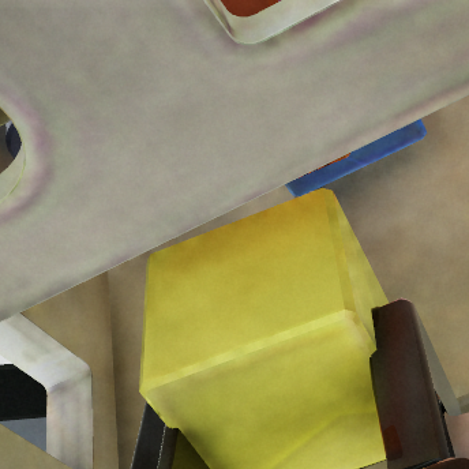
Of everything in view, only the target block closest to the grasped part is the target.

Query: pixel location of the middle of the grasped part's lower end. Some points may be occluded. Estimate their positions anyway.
[275, 286]
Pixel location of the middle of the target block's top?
[331, 123]
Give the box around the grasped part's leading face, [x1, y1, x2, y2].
[143, 181, 396, 377]
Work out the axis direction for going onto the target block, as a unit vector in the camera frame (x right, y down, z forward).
[-0.19, -0.75, 0.64]
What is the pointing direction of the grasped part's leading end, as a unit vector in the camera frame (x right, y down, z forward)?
[-0.11, -0.62, 0.77]
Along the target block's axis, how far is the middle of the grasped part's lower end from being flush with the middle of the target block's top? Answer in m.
0.0361 m
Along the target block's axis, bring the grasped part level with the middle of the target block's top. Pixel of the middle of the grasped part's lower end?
[245, 132]
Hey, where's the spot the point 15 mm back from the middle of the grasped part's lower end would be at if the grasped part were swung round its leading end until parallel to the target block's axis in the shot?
[291, 364]
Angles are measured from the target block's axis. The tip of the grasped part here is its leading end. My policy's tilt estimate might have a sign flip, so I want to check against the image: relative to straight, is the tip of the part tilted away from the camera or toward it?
The tip is tilted away from the camera.
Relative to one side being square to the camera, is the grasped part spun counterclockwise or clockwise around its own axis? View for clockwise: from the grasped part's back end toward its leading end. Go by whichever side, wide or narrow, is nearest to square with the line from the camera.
Counterclockwise
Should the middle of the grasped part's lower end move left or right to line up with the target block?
Right
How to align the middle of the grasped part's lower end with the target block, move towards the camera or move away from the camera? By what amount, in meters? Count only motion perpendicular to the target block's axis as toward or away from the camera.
0.0028 m away
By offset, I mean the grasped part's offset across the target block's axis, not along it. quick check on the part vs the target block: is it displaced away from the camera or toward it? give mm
toward the camera, 2.8 mm
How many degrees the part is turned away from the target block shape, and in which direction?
4° clockwise
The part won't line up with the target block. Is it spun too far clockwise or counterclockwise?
It's spun 4° too far clockwise.
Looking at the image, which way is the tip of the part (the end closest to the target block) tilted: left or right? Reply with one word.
right
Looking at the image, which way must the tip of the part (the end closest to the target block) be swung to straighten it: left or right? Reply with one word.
left
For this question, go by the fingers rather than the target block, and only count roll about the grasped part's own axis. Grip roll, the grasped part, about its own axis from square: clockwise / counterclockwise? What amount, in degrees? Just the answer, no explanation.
1° clockwise
